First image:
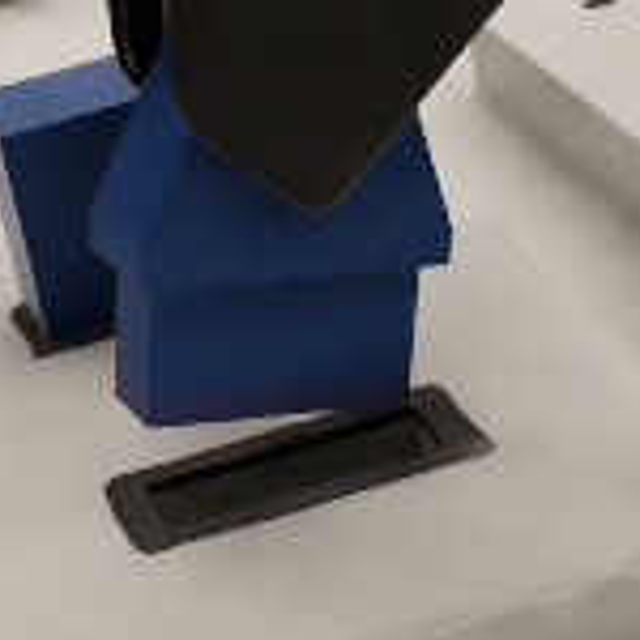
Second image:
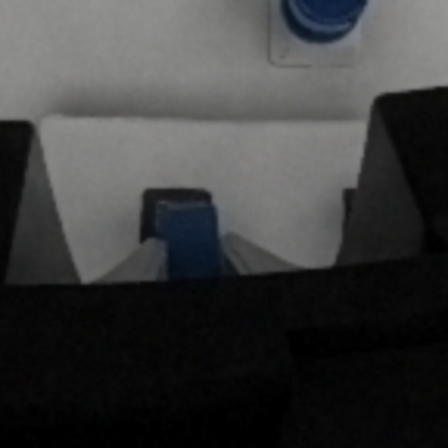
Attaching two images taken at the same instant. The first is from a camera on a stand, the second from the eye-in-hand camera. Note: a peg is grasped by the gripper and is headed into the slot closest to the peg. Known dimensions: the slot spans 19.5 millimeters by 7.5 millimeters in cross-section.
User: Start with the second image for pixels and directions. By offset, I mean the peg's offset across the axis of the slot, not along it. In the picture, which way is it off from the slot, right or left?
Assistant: right
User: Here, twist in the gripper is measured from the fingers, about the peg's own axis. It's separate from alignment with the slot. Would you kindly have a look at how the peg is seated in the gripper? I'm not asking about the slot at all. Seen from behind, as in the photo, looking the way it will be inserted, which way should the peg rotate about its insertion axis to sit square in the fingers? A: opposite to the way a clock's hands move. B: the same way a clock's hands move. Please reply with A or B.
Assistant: B
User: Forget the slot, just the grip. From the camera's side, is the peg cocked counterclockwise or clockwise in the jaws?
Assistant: counterclockwise
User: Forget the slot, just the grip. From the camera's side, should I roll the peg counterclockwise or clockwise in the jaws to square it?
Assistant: clockwise
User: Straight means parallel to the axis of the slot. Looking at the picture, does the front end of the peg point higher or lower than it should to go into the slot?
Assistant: higher
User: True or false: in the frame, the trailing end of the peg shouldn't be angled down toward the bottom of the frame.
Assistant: True
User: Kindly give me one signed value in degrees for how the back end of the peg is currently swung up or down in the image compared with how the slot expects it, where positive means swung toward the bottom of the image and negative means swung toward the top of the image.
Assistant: +15°
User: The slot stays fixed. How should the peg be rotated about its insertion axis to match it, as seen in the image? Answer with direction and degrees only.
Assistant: clockwise 8 degrees
